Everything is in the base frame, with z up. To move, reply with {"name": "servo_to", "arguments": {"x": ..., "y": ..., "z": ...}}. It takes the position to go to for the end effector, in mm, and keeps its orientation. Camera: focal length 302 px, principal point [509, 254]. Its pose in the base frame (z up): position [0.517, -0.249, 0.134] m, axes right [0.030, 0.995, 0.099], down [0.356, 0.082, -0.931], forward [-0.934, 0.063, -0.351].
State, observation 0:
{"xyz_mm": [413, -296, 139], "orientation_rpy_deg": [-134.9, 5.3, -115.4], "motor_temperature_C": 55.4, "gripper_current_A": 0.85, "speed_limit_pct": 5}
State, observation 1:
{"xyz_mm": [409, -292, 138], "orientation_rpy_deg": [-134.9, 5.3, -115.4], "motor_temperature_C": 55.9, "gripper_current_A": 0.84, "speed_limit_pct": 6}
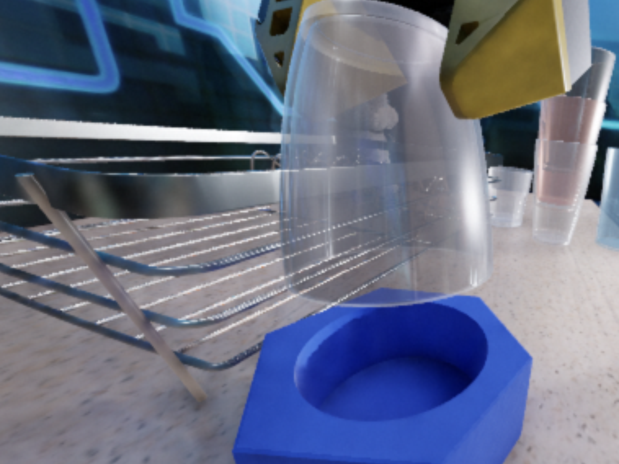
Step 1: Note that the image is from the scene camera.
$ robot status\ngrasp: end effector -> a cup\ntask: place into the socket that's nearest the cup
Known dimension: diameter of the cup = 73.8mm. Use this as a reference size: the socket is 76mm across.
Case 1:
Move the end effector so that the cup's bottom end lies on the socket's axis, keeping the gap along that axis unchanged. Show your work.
Now at [409, -292, 138]
Move by [1, 0, 0]
x: 409 + 1 = 410
y: -292 + 0 = -292
z: 138 + 0 = 138
Answer: {"name": "servo_to", "arguments": {"x": 410, "y": -292, "z": 138}}
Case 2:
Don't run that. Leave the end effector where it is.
{"name": "servo_to", "arguments": {"x": 409, "y": -292, "z": 138}}
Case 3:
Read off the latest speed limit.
6%
